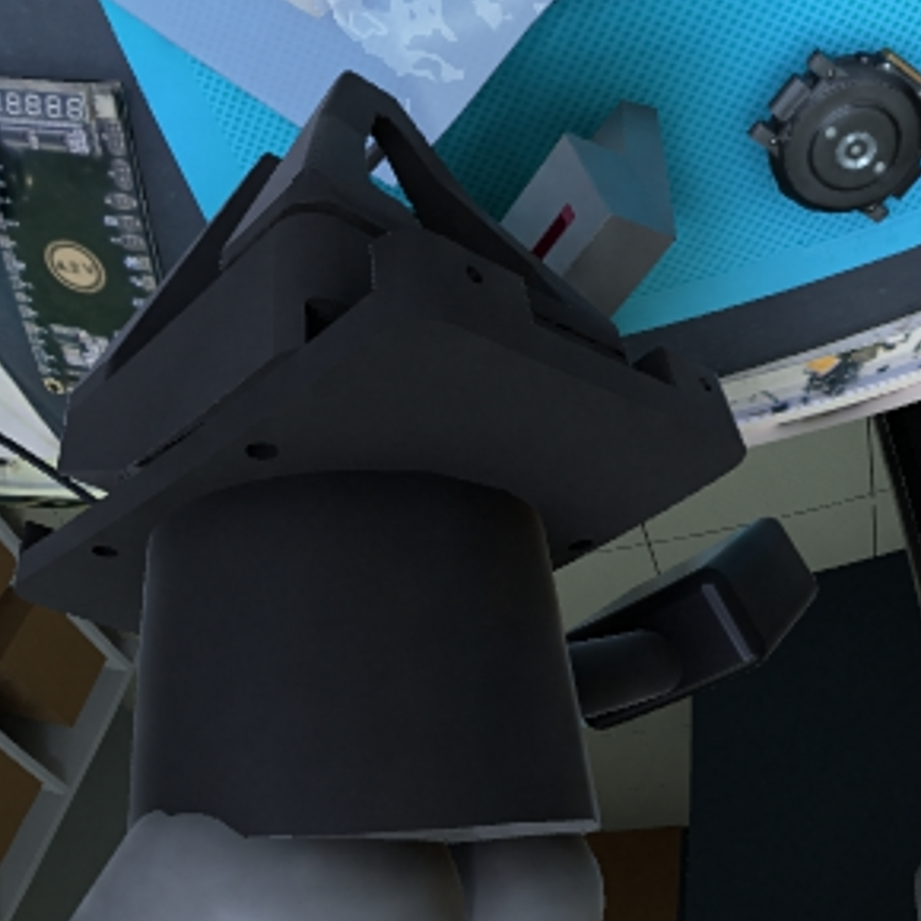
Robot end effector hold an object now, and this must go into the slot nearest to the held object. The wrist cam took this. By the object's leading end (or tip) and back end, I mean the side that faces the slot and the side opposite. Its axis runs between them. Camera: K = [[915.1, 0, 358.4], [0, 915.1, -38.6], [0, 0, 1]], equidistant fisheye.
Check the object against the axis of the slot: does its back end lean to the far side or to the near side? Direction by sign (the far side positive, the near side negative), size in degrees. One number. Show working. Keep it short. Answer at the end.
If it were straight, the object would be seen about 68° from end-on
It's seen about 69° from end-on
Its back end leans 69 - 68 = 1° to the far side, so its leading end points to the near side
Answer: 1

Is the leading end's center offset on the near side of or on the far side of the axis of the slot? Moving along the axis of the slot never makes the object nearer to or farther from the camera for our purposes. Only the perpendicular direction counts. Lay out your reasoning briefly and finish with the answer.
Leading end at (387, 182), slot at (529, 264)
Gap along the axis ≈ 33.3 mm
Pushed straight in, it lands at (508, 227)
Its miss has a component of 32.7 px to the far side
Scale that way ≈ 2.22 px/mm
Offset = 32.7 / 2.22 = 14.7 mm
Answer: far side

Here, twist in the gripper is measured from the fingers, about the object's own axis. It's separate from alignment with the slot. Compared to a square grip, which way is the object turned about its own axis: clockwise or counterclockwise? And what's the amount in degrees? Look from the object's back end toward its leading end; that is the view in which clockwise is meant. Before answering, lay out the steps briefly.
Across its leading end, its midline runs from (361, 209) to (414, 153)
Square in the fingers, that would run from (361, 207) to (414, 155)
So it's rolled about 5° counterclockwise
Answer: counterclockwise, 5 deg

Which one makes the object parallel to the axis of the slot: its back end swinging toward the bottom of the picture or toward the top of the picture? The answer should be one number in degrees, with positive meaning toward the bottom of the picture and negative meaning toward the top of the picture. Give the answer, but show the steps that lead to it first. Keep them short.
Leading end at (387, 182)
10 mm back along its center line: (351, 159)
If it were straight, that would be at (348, 166)
The difference has a component of 8.2 px toward the top of the picture
At about 4.52 px/mm, that's 8.2 / 4.52 = 1.8 mm
Its back end leans asin(1.8 / 10) = 10° that way, so its leading end points toward the bottom of the picture
Answer: 10

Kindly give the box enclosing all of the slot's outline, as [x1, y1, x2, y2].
[494, 212, 567, 313]

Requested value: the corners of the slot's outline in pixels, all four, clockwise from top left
(561, 212), (567, 225), (498, 313), (494, 299)
